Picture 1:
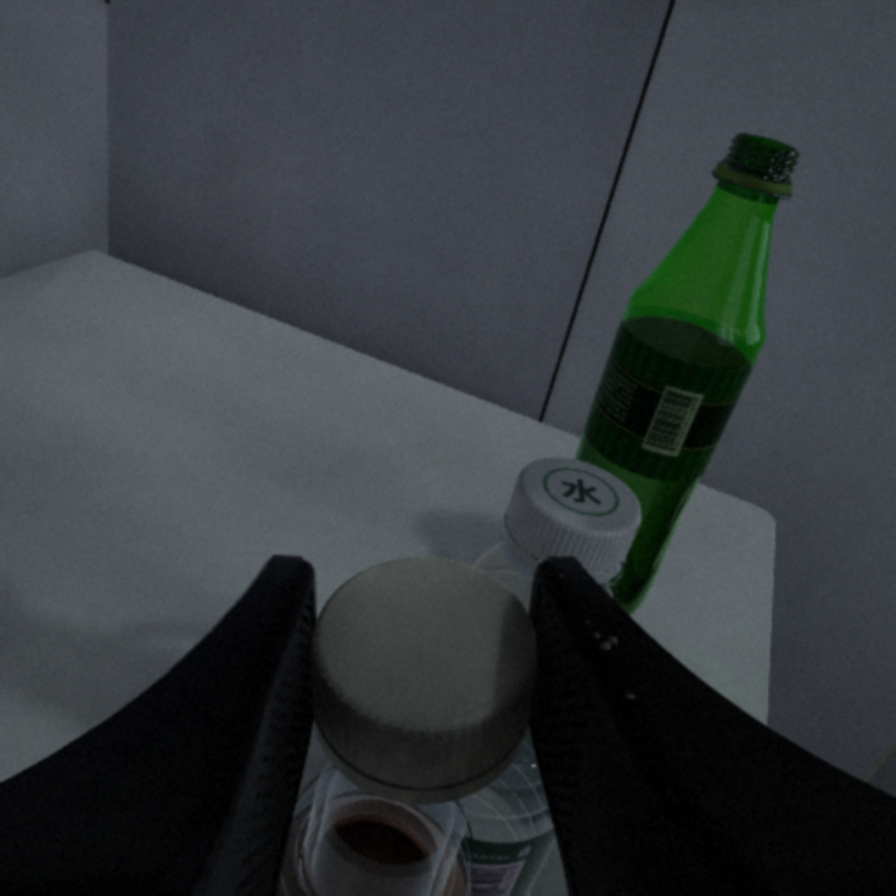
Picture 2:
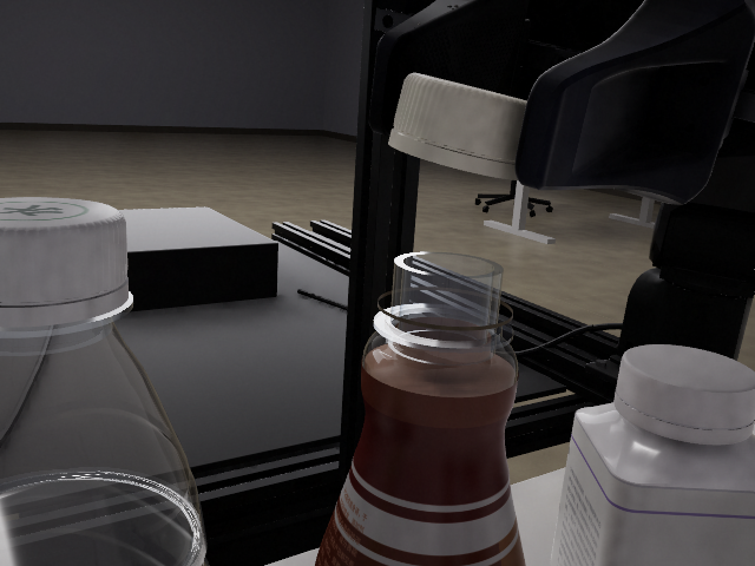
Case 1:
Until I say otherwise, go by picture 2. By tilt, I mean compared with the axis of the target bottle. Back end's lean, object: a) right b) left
a
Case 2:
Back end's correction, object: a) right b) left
b
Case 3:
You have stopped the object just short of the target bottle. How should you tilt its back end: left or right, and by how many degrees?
Left, 10°
